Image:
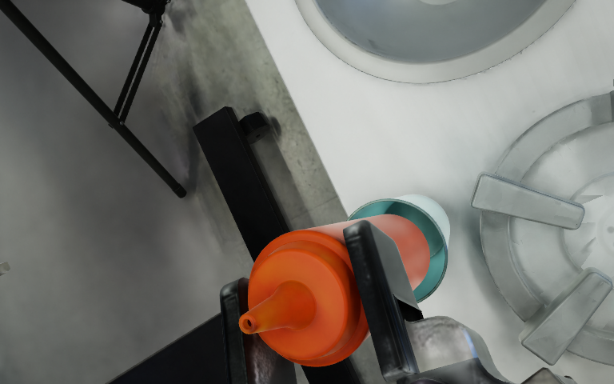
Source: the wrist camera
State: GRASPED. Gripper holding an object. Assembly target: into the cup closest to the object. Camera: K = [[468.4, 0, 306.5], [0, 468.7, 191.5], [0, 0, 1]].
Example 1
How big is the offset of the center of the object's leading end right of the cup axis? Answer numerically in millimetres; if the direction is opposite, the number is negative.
0.2
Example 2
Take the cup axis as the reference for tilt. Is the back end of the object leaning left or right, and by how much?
Left, 3°
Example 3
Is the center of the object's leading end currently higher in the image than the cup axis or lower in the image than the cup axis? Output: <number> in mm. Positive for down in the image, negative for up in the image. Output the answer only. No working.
-0.3
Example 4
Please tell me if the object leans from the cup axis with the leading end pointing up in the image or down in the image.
down
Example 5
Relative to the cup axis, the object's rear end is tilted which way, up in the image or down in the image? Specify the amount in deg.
up, 4°
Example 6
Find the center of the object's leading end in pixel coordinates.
(389, 254)
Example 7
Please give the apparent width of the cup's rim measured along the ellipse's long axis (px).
108 px
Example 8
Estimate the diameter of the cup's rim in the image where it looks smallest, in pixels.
101 px
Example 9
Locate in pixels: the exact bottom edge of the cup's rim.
(389, 305)
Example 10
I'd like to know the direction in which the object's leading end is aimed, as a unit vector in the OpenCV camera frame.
[0.41, -0.01, 0.91]
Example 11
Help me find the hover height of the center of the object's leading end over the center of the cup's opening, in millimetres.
3.1 mm
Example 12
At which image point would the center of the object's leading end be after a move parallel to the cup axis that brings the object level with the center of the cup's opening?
(390, 252)
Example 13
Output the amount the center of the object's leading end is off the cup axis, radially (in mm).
0.4 mm
